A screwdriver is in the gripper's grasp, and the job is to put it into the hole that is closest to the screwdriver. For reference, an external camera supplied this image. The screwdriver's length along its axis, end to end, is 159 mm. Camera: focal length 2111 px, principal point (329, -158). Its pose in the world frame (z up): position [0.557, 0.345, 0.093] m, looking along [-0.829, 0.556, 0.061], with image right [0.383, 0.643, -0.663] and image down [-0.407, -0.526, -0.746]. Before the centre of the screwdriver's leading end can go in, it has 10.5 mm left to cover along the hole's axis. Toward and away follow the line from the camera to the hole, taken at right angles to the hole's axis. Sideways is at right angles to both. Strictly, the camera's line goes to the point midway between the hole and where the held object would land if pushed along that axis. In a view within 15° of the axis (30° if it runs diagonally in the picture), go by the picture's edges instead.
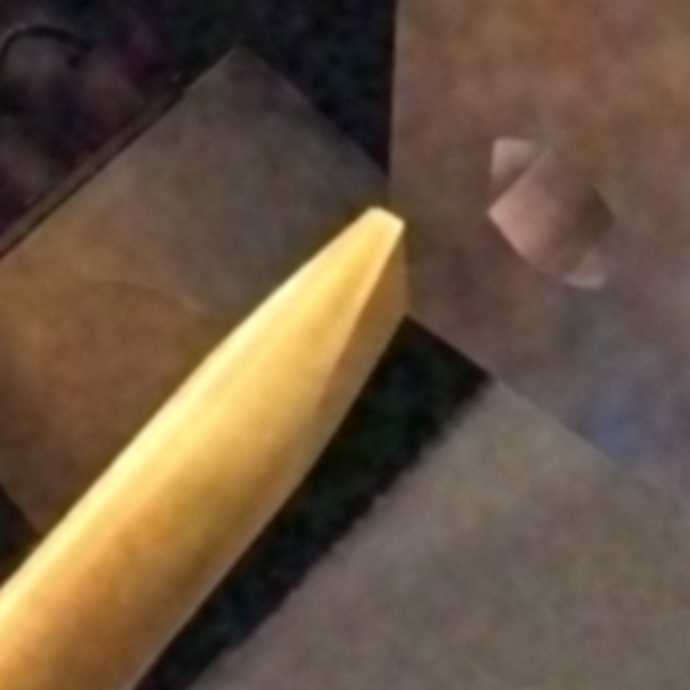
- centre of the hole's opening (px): (549, 214)
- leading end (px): (394, 255)
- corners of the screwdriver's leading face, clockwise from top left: (373, 200), (409, 223), (413, 306), (379, 285)
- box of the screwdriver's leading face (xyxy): [373, 200, 413, 306]
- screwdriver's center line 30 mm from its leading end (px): (145, 545)
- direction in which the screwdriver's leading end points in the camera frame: [0.61, -0.60, 0.51]
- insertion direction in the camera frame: [0.64, -0.53, 0.56]
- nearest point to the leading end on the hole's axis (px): (469, 298)
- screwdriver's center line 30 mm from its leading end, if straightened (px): (131, 521)
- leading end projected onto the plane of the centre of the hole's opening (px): (473, 174)

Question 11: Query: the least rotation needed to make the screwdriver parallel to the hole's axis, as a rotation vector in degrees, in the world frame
[-4, 0, 3]

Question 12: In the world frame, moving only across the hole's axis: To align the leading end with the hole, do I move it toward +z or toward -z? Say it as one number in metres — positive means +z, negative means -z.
-0.006

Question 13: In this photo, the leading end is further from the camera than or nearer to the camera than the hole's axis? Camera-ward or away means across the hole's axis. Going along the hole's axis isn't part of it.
further

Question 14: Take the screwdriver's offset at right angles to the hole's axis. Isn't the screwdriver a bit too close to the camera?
No

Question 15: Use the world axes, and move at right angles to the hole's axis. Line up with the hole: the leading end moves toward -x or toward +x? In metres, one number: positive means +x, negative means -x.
0.005

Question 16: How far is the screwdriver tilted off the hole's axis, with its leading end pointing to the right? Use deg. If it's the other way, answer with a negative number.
-4

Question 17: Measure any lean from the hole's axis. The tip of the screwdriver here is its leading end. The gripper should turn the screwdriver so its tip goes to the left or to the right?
So the tip goes to the right.

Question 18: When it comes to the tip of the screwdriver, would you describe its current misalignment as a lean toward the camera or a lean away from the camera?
Toward

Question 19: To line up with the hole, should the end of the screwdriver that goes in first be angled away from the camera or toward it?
away

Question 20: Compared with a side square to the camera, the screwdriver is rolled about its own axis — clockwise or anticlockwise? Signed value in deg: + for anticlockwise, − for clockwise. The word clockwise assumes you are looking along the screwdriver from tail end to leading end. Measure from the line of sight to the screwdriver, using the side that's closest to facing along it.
22

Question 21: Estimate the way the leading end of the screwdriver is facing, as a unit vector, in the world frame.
[0.06, 1.00, 0.07]
